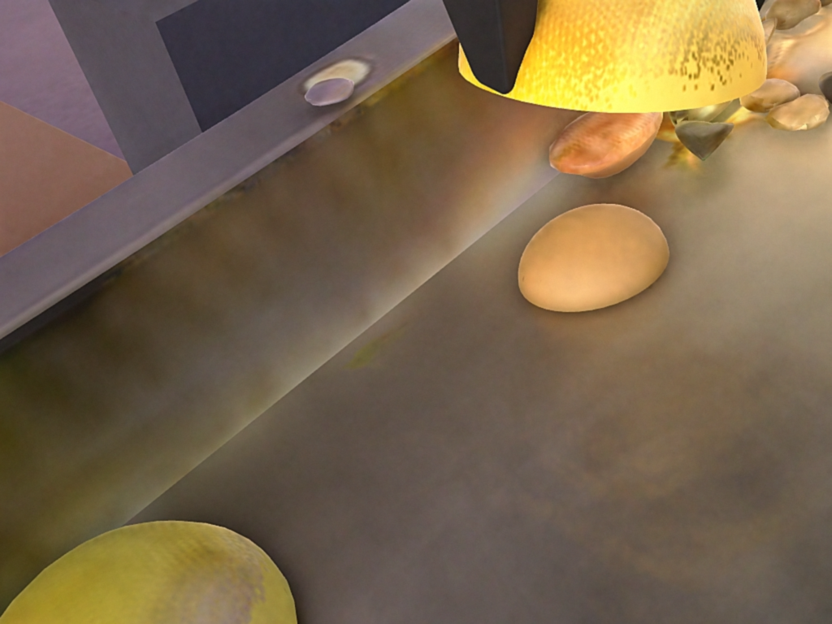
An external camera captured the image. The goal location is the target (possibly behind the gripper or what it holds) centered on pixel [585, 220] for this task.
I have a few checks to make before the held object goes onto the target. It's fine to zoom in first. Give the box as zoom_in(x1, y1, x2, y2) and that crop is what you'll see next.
zoom_in(340, 0, 830, 490)
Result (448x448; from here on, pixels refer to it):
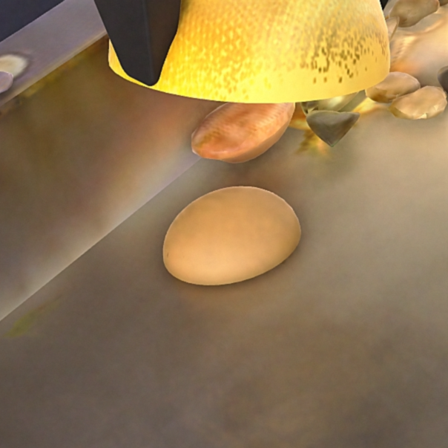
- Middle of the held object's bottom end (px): x=240, y=62
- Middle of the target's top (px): x=224, y=201
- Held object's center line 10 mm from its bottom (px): x=243, y=13
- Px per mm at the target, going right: 4.4
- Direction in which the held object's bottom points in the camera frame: [0.04, 0.88, 0.47]
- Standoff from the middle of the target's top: 32 mm
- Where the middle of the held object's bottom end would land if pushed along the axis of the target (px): x=259, y=190

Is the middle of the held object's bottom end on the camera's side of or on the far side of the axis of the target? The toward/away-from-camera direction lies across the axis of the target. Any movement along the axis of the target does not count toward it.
Far side

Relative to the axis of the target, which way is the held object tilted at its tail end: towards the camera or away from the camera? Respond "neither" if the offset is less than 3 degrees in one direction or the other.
Away

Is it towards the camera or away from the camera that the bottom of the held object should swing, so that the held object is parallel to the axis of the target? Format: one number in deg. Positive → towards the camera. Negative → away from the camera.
-11

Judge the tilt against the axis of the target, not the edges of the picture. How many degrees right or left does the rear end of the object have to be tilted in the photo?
11° left.

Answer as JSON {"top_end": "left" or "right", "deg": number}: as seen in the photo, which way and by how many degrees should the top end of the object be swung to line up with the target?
{"top_end": "left", "deg": 11}
